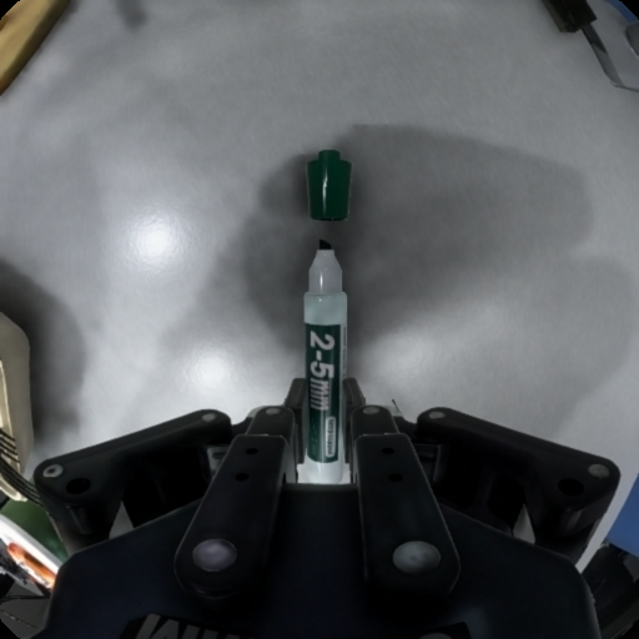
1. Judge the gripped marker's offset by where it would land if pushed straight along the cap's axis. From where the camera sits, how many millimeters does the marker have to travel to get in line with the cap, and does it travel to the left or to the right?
2.3 mm, to the right
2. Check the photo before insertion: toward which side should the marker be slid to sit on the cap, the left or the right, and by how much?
The right, 2.3 mm
